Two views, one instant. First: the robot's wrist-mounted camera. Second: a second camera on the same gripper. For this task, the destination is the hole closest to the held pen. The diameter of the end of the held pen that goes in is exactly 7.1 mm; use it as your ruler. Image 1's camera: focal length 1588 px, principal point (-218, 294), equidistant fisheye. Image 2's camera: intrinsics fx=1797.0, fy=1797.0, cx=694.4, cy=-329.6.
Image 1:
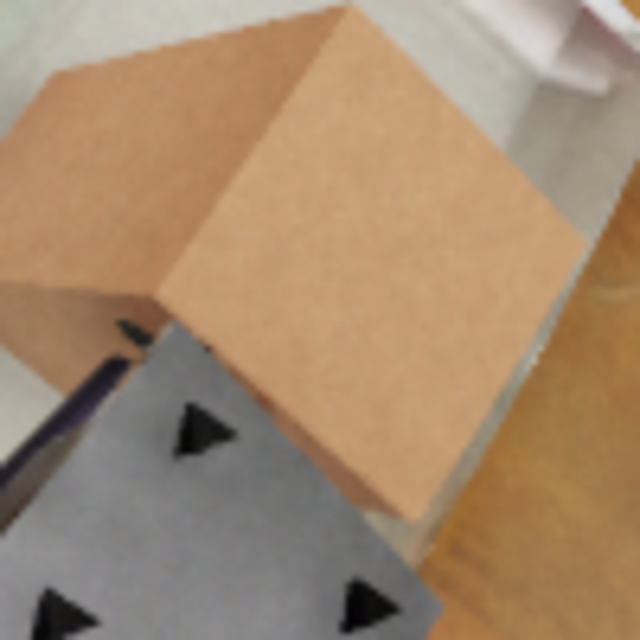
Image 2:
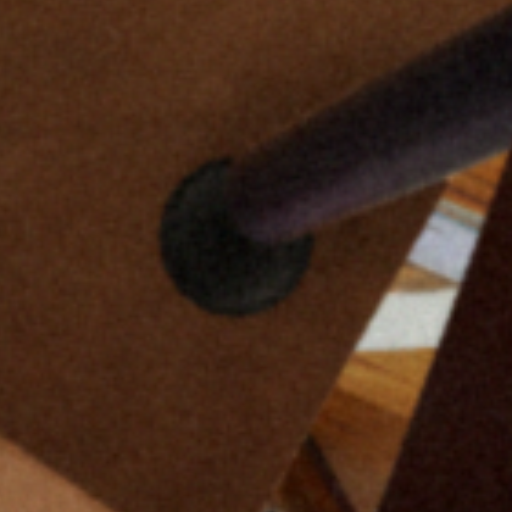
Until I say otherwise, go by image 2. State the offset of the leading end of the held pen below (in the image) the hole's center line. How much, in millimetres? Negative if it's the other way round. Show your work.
Leading end at (262, 196), hole at (238, 234)
Gap along the axis ≈ 3.0 mm
Pushed straight in, it lands at (248, 207)
Its miss has a component of 28.8 px up in the image
Scale that way ≈ 15.4 px/mm
Offset = 28.8 / 15.4 = 1.9 mm
So: -1.9
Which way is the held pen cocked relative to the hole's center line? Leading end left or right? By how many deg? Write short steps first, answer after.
Leading end at (262, 196)
20 mm back along its center line: (419, 120)
If it were straight, that would be at (373, 109)
The difference has a component of 48.8 px right
At about 16.58 px/mm, that's 48.8 / 16.58 = 2.9 mm
Its rear end leans asin(2.9 / 20) = 8° that way, so its leading end points left
So: left, 8°
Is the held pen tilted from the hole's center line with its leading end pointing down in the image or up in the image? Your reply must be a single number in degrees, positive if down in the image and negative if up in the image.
0
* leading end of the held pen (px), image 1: (135, 369)
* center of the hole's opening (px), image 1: (154, 347)
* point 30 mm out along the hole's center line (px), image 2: (410, 105)
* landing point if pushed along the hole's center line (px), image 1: (149, 348)
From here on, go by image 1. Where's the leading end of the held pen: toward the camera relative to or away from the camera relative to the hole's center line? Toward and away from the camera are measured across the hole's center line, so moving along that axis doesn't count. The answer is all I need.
away
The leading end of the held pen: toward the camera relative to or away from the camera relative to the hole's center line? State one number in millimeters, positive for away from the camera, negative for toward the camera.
1.9
